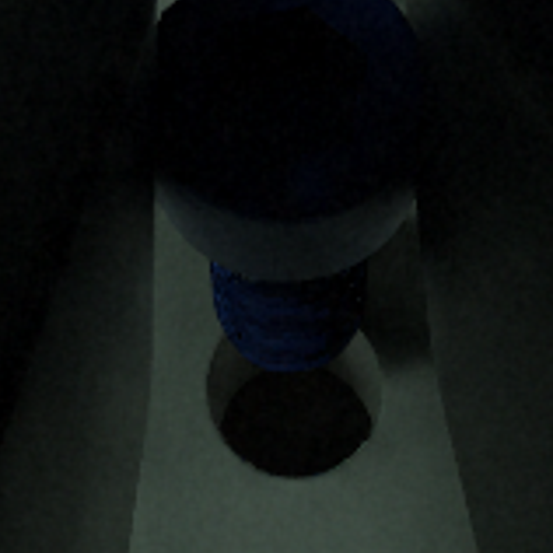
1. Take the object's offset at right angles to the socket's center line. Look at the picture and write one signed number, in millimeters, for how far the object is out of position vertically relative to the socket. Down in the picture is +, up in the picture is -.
-3.7 mm
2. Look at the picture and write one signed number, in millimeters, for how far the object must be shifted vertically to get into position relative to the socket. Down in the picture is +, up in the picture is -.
+3.7 mm
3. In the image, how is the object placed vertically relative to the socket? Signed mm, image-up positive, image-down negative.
+3.7 mm
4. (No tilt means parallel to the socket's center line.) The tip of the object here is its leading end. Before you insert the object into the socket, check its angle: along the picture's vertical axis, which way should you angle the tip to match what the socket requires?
Up
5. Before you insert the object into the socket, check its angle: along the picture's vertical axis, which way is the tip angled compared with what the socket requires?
Down
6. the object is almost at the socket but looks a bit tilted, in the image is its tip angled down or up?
its tip is angled down.
